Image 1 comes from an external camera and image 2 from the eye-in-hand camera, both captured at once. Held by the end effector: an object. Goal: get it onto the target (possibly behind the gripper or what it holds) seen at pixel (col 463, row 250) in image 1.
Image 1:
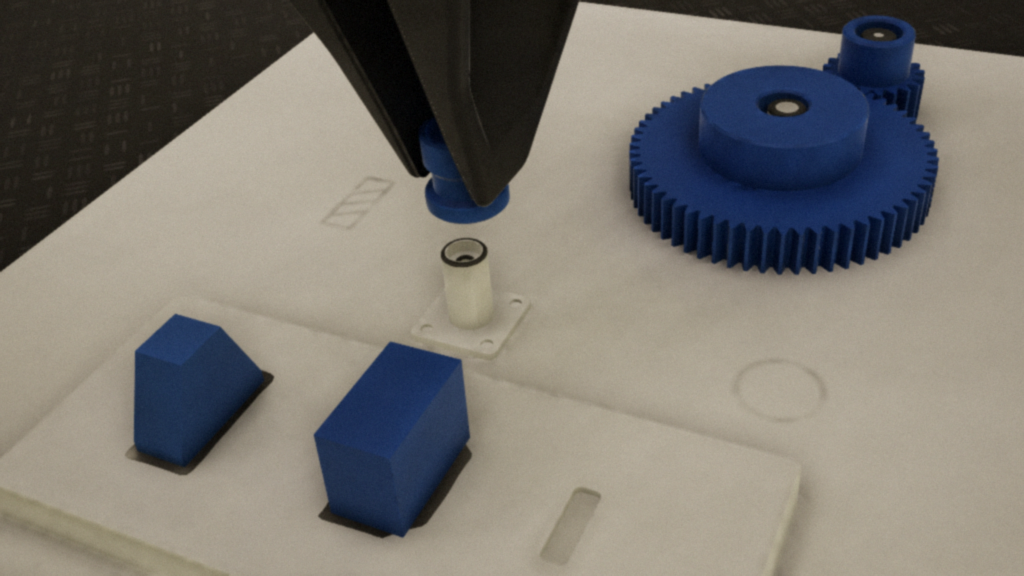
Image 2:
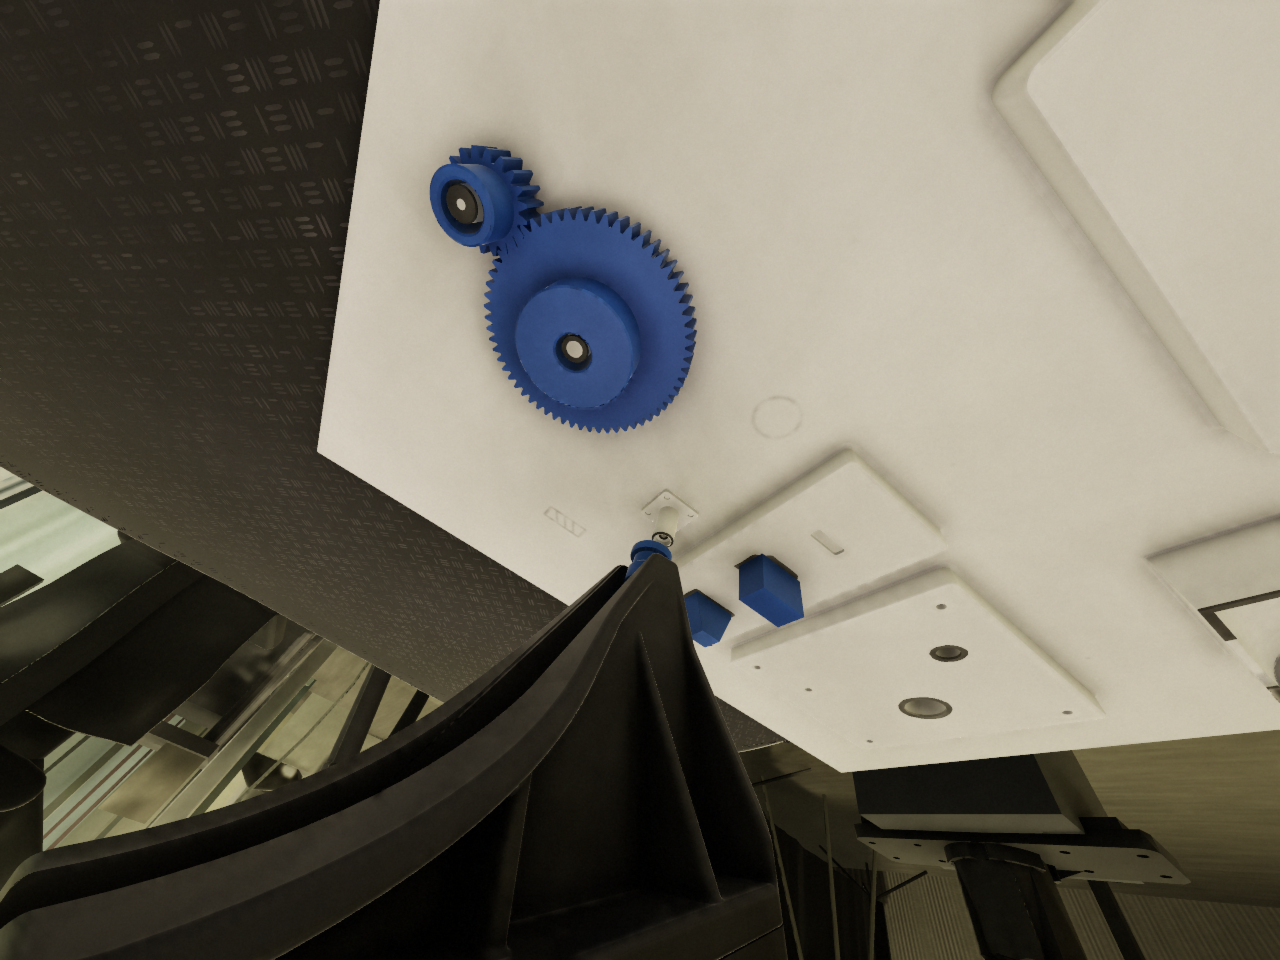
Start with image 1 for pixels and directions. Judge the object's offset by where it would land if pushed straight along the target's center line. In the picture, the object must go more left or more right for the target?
More left
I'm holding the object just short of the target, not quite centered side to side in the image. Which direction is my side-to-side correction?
Leftward.
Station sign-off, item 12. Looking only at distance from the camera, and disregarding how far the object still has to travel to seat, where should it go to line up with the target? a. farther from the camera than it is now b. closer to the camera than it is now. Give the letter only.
b
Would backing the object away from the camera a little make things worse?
Yes
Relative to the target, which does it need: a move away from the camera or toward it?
toward
